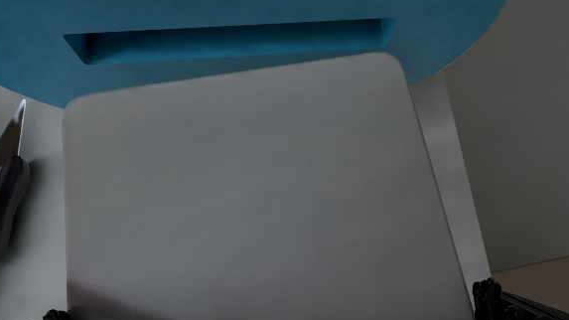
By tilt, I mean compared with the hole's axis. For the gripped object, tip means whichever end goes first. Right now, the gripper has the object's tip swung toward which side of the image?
Left
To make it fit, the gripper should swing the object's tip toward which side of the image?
Right
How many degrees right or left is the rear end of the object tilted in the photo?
5° right.
